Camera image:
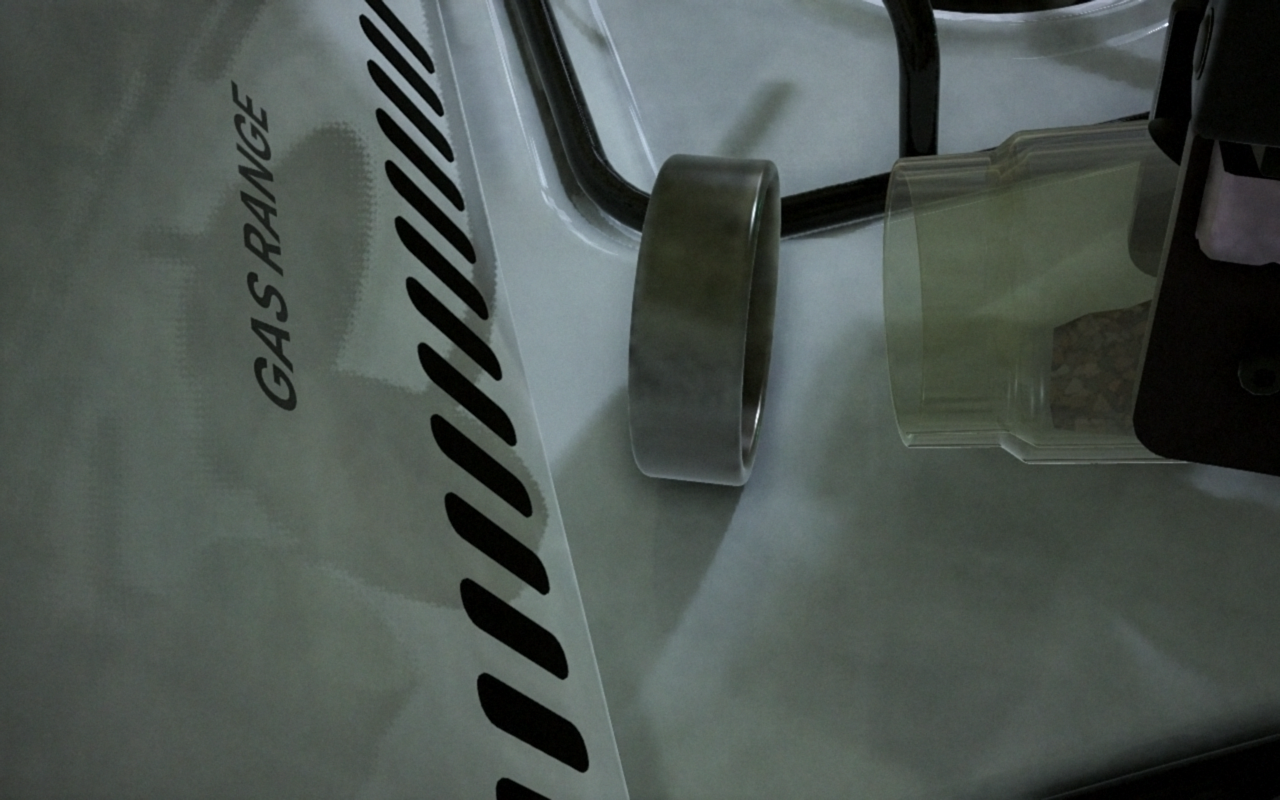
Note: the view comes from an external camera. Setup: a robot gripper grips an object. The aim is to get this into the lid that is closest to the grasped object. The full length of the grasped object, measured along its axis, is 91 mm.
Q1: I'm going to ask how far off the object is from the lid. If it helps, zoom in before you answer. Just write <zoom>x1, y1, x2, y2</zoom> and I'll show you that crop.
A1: <zoom>510, 0, 1170, 660</zoom>
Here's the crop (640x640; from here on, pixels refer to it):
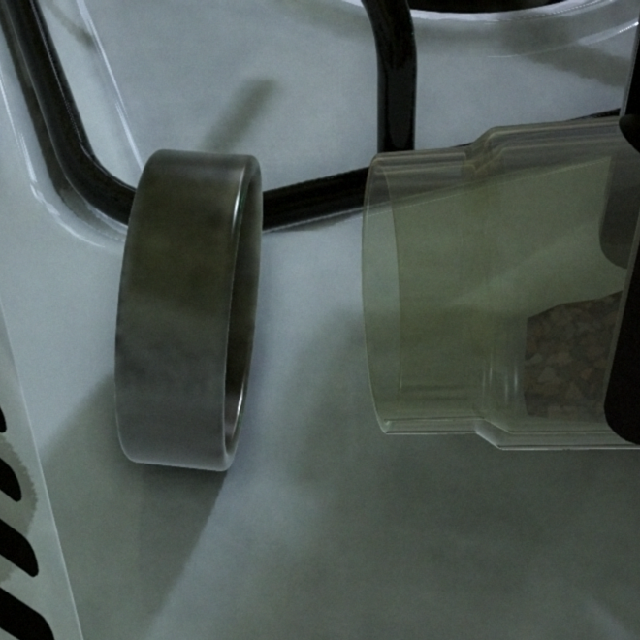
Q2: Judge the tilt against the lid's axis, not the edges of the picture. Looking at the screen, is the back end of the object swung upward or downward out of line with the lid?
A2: upward
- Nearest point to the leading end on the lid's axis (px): (379, 326)
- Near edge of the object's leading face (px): (361, 294)
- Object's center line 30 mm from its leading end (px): (617, 283)
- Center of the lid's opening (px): (243, 314)
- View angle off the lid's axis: 85°
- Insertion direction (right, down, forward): [-0.98, -0.09, 0.17]
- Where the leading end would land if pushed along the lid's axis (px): (247, 283)
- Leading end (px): (382, 294)
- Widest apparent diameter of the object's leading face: 280 px
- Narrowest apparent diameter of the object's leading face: 38 px
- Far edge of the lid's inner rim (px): (255, 314)
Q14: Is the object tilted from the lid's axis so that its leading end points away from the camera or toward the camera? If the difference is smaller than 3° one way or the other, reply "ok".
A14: Away
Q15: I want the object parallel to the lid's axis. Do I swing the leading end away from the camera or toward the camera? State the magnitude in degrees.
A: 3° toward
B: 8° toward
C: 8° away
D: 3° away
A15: B
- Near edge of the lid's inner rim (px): (229, 315)
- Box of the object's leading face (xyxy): [360, 153, 400, 433]
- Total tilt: 11°
